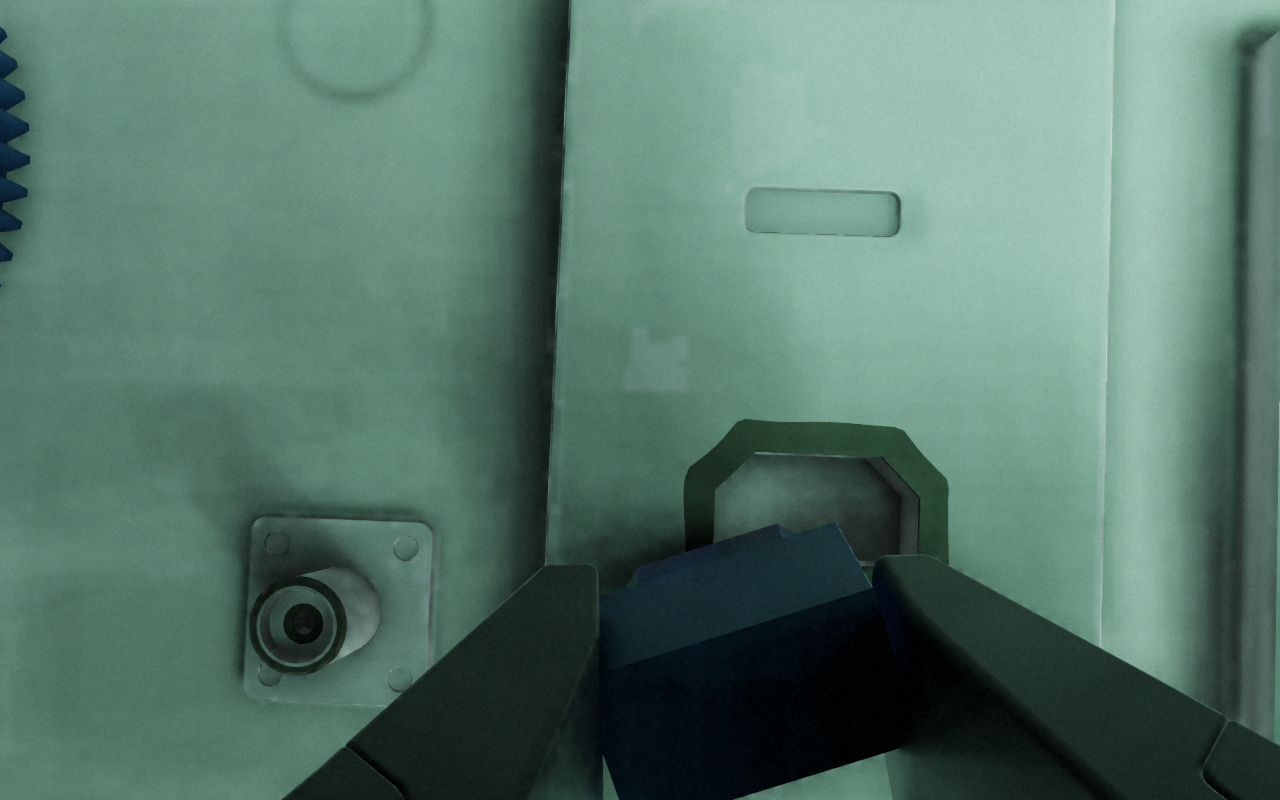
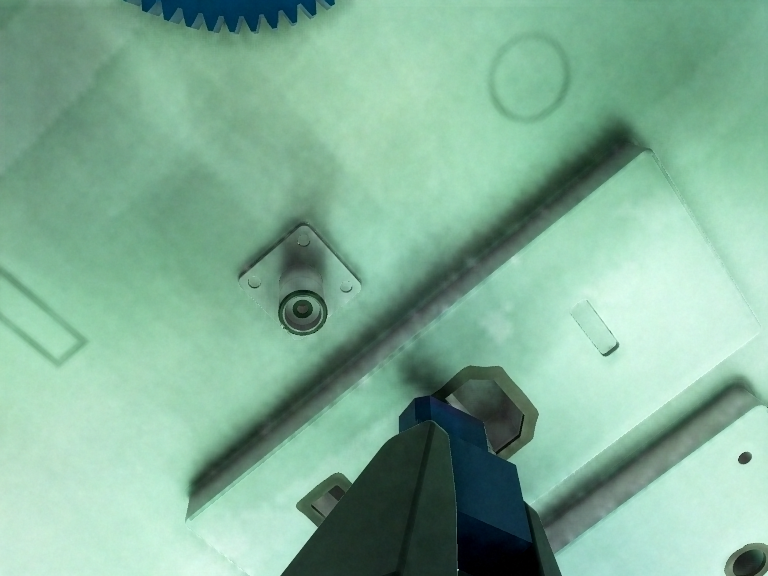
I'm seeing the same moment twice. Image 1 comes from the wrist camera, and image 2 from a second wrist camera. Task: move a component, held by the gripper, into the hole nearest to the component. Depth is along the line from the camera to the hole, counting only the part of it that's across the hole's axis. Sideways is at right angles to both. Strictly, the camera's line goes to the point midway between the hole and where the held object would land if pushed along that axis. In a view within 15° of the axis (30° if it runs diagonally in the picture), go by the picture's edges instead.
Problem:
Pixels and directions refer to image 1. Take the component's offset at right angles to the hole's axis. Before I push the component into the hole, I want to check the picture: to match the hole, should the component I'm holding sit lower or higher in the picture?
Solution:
higher
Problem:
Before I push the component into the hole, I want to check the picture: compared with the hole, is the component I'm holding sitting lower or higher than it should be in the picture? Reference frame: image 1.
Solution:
lower
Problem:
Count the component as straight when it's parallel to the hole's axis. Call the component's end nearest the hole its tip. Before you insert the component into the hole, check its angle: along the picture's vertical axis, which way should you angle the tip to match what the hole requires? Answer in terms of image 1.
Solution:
Down
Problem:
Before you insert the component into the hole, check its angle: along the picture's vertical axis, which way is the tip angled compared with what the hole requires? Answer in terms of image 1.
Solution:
Up
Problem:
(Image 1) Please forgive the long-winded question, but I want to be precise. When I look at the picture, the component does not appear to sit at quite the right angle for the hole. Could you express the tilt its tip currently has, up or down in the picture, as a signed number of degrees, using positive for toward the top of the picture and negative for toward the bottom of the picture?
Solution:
+15°
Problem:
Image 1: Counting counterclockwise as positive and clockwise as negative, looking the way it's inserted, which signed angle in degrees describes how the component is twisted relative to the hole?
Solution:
22°
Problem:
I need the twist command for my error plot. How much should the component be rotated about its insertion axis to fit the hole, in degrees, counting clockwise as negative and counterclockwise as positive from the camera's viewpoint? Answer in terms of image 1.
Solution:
-22°
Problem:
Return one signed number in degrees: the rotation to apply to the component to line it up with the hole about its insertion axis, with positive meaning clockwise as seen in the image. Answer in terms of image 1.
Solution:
22
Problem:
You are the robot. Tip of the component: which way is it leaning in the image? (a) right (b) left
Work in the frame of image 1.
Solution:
b
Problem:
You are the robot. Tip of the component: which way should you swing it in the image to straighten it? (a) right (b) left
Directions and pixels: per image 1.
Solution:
a
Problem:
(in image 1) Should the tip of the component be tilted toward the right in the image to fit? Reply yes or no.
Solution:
yes
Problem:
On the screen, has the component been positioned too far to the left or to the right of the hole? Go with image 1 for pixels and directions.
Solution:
It has been positioned too far to the left.
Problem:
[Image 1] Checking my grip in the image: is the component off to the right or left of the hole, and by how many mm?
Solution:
Left, 9.1 mm
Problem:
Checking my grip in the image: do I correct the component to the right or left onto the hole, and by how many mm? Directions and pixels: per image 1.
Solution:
Right, 9.1 mm
